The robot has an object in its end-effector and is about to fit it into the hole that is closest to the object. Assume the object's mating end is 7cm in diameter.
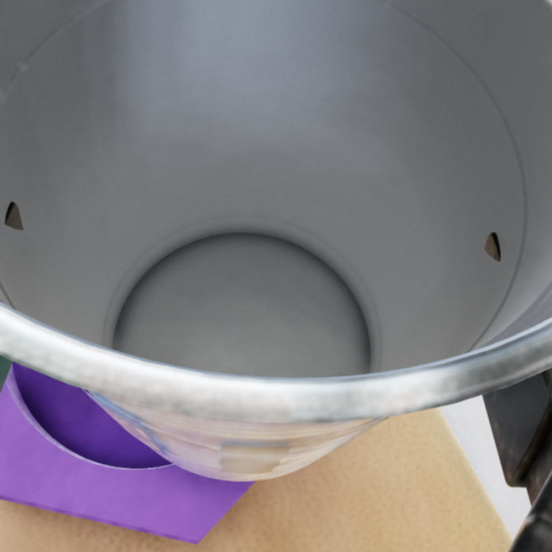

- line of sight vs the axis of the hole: 10°
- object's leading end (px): (243, 348)
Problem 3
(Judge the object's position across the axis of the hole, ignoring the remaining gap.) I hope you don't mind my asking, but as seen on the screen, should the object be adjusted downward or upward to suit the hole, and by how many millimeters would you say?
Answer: Upward, 6 mm
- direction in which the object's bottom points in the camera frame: [-0.11, 0.39, 0.91]
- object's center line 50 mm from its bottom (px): (251, 261)
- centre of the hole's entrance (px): (142, 329)
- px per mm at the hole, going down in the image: 3.7
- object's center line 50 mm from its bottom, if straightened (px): (273, 308)
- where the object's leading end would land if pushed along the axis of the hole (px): (239, 354)
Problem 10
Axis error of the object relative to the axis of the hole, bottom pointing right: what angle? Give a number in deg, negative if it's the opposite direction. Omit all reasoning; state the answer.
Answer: 5
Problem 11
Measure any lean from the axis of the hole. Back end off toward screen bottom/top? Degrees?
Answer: Toward screen top, 11°
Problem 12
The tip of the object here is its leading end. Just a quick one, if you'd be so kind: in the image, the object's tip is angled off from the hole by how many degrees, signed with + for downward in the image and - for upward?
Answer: +11°
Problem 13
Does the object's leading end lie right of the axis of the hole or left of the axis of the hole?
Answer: right
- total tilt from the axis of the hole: 12°
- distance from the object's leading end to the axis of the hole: 26 mm
